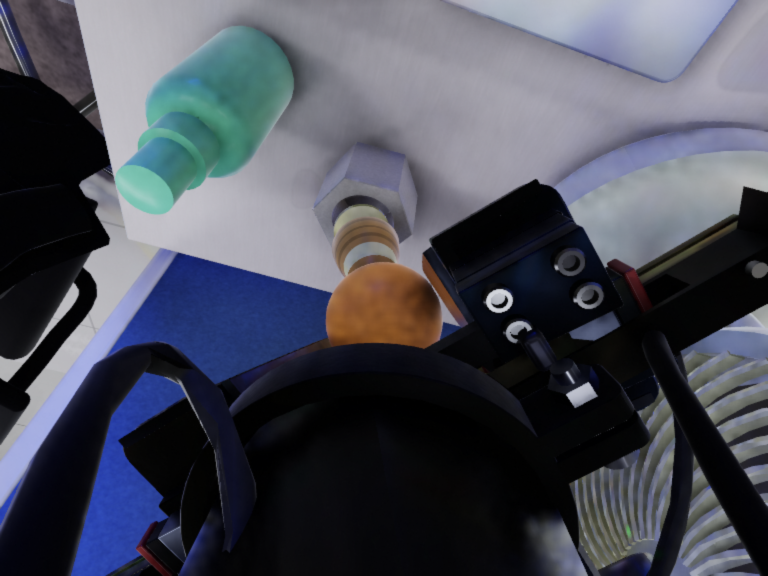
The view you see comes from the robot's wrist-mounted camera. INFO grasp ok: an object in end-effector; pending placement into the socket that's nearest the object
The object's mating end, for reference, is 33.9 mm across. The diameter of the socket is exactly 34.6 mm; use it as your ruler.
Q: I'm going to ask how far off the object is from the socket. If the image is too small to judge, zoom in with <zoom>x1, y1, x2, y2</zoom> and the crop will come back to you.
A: <zoom>180, 90, 520, 430</zoom>
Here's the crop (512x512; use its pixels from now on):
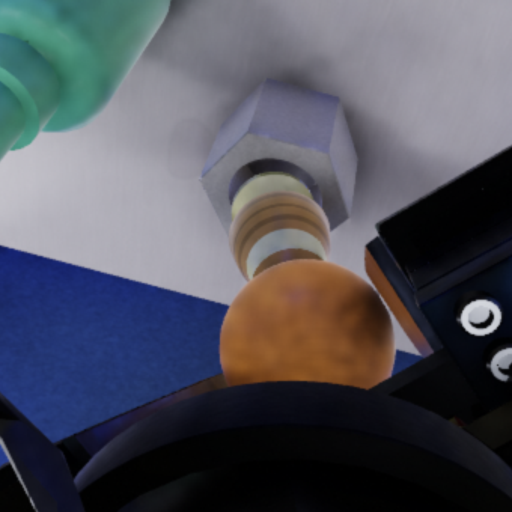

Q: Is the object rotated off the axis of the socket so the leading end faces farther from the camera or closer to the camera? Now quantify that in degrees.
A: farther, 16 deg

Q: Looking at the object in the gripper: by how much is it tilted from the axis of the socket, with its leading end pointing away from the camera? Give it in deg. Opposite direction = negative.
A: +16

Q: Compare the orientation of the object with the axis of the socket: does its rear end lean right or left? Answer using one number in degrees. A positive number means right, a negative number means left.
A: +12

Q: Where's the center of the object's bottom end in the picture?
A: (273, 211)

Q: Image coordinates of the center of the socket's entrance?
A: (275, 199)

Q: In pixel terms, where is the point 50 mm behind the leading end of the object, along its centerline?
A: (291, 282)

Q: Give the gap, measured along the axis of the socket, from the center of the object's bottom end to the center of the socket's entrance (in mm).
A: 7 mm

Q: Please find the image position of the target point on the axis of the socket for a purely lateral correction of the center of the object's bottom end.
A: (271, 210)

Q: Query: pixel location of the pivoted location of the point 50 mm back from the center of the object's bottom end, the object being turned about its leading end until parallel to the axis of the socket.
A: (246, 310)

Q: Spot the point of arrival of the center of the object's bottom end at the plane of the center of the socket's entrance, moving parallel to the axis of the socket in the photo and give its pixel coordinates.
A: (276, 199)

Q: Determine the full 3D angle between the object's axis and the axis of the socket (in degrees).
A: 20 deg
